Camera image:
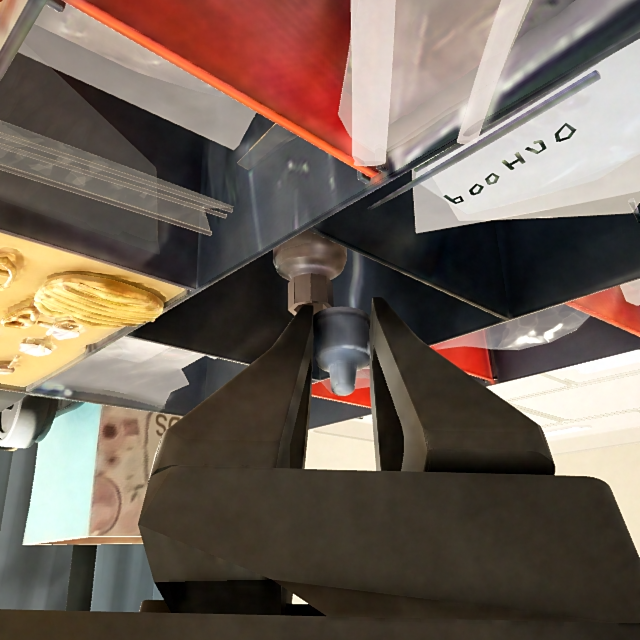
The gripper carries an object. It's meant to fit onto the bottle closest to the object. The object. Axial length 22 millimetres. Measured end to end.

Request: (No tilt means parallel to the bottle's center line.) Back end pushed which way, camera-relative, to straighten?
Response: Away from the camera.
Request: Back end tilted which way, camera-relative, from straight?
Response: Toward the camera.
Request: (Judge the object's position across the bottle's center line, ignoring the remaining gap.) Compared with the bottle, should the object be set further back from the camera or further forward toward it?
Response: Further forward
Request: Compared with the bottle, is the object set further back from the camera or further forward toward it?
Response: Further back
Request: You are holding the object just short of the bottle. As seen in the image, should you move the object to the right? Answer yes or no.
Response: No
